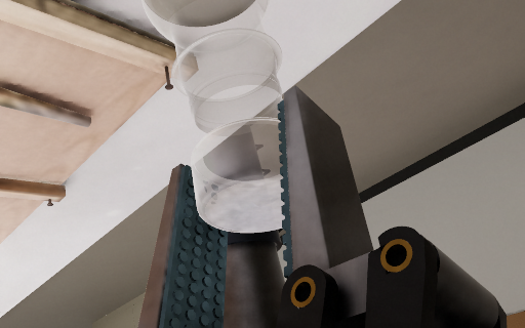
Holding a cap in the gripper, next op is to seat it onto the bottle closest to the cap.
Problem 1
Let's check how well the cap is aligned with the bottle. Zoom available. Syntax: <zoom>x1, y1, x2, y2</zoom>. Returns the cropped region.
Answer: <zoom>140, 20, 340, 220</zoom>
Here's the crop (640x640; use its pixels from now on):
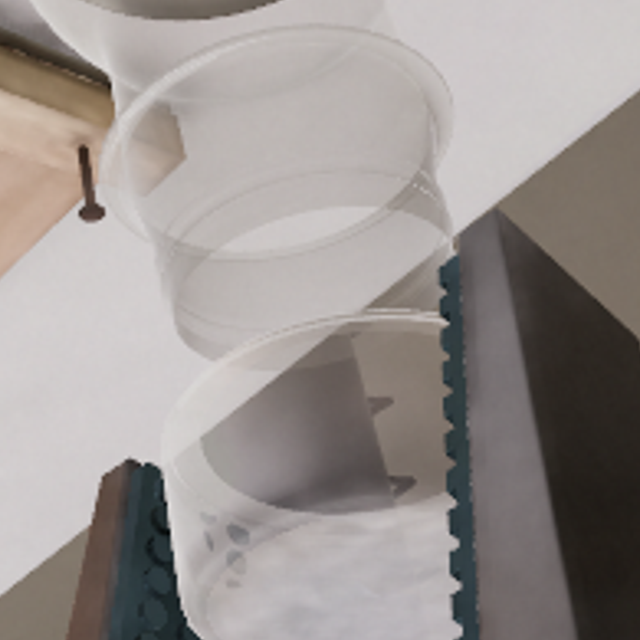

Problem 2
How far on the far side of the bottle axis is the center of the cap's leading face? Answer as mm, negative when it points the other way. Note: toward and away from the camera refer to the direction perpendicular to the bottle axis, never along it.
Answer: -0.3

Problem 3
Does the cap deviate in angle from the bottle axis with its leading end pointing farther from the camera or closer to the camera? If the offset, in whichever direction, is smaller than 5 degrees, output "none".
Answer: farther

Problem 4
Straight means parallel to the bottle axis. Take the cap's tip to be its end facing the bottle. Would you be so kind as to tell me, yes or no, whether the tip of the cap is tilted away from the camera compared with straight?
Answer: Yes

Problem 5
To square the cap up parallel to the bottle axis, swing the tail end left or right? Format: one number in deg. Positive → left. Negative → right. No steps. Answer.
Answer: -6

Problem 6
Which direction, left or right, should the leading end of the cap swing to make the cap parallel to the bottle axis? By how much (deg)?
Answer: left, 6 degrees
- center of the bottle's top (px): [311, 272]
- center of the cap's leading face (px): [362, 430]
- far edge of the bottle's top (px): [330, 344]
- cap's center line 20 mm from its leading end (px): [384, 597]
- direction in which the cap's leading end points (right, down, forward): [-0.12, -0.83, 0.54]
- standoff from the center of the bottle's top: 20.8 mm
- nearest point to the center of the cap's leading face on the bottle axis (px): [353, 434]
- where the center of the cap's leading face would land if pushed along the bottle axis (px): [319, 268]
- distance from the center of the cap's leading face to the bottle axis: 1.0 mm
